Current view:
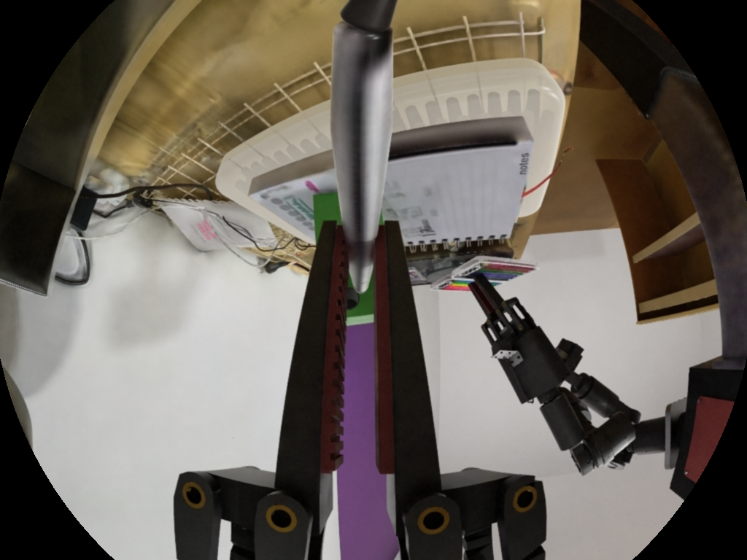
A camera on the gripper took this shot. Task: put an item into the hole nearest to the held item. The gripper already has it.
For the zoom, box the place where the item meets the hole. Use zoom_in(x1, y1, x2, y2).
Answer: zoom_in(310, 240, 410, 340)
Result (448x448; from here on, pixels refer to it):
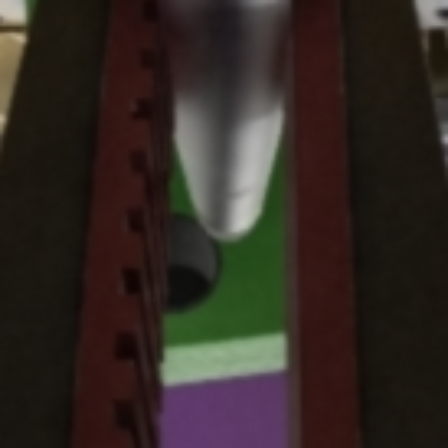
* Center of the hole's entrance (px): (169, 262)
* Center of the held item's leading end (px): (227, 214)
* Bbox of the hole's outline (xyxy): [123, 217, 216, 308]
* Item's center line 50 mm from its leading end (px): (226, 79)
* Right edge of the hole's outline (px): (216, 263)
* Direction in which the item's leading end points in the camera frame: [-0.04, 0.26, 0.96]
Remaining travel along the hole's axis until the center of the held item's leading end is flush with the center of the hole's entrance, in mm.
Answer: Unclear when looking along the axis: about 10 to 27 mm. A side view would help.
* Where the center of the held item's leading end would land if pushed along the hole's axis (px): (226, 236)
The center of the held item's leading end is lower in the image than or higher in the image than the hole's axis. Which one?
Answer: Higher
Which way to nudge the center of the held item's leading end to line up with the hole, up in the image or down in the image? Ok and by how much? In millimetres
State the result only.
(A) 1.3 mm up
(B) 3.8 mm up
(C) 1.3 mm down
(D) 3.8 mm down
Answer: D
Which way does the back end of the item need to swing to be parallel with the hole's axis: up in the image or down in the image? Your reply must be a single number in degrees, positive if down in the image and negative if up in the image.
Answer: 1
